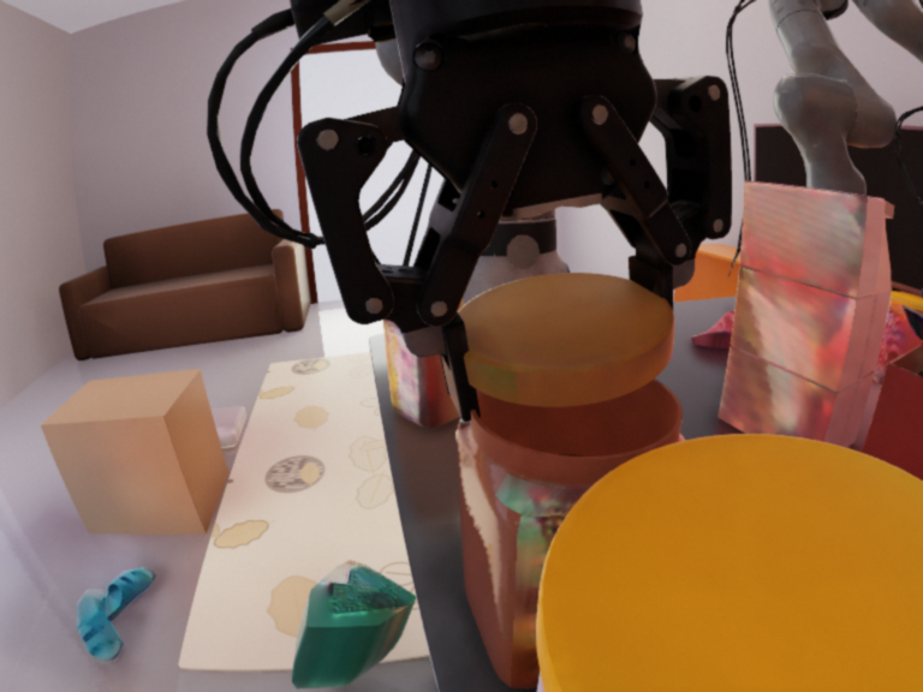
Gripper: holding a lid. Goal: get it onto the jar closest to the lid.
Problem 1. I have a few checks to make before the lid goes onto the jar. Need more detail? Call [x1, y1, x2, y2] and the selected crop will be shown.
[350, 160, 780, 590]
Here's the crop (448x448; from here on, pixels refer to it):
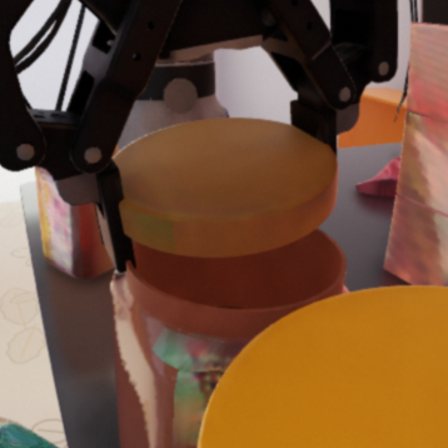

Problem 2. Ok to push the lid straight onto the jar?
Not yet. Tilt the lid's top 5 deg to the right and 9 deg away from the viewer, pivoting on its leading end. Move the lid 6 mm to the right and 13 mm toward the viewer. Then guide it straight on.
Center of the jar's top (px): (236, 250)
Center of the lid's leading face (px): (222, 188)
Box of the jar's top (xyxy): [124, 208, 346, 311]
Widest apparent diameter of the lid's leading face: 228 px
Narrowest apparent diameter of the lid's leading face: 114 px
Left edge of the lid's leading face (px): (111, 192)
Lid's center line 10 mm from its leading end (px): (220, 162)
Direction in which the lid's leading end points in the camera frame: [0.16, 0.87, 0.47]
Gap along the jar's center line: 17 mm
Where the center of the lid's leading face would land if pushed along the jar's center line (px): (220, 233)
